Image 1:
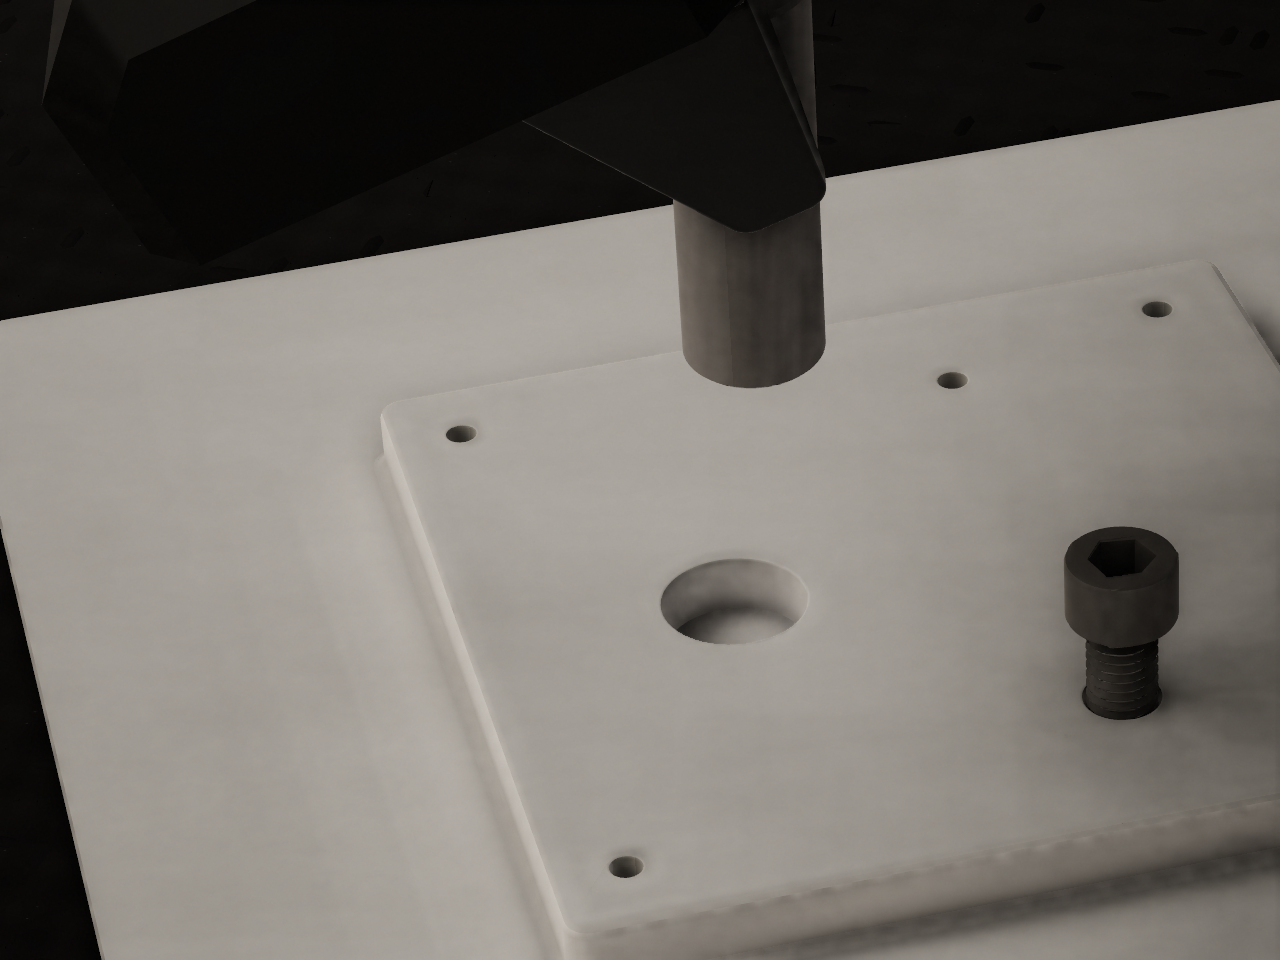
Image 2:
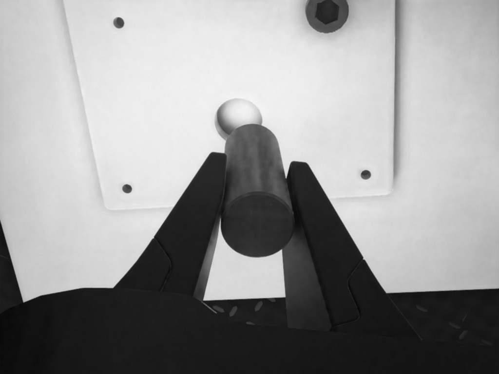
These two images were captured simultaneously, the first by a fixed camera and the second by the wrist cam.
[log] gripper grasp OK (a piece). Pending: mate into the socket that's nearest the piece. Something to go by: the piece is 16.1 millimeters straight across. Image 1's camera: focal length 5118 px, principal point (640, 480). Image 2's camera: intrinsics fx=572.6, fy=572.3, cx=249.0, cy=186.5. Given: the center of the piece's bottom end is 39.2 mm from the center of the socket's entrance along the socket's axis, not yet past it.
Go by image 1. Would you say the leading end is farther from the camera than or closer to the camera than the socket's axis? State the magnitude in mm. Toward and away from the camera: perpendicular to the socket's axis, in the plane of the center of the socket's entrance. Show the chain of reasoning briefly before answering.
Image 1: leading end at (754, 347), socket at (734, 600)
Image 2: leading end at (251, 149), socket at (238, 121)
Let g be the gap along the axis, d the offset away from image 1's camera, and s the offset to the right in image 1
s ≈ 3.9 mm
In image 1 it looks 28.2 mm out along the axis: 0.82 g + 0.58 d = 28.2
In image 2 it looks 5.9 mm across the axis (right is positive): -0.99 d - 0.12 s = 5.9
Solving: g = 38.9 mm, d = -6.4 mm
=> closer, 6.4 mm

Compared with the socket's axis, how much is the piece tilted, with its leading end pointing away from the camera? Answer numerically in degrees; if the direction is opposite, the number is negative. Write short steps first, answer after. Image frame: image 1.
If it were straight, the piece would be seen about 57° from end-on
It's seen about 53° from end-on
Its rear end leans 57 - 53 = 4° closer to the camera, so its leading end points farther from the camera
=> 4

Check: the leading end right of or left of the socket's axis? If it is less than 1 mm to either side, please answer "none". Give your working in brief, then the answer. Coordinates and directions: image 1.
Leading end at (754, 347), socket at (734, 600)
Gap along the axis ≈ 39.2 mm
Pushed straight in, it lands at (769, 630)
Its miss has a component of 33.7 px right
Scale that way ≈ 8.54 px/mm
Offset = 33.7 / 8.54 = 3.9 mm
=> right
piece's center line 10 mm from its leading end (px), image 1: (750, 275)
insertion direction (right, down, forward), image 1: [0.06, 0.83, 0.56]
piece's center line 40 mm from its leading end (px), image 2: (256, 208)
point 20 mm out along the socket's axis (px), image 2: (233, 138)
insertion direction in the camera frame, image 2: [0.06, -0.39, 0.92]
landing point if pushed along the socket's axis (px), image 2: (257, 113)

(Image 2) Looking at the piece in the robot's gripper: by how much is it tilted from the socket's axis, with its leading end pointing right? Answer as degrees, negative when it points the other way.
-5

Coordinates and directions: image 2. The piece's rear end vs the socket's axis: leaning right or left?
right
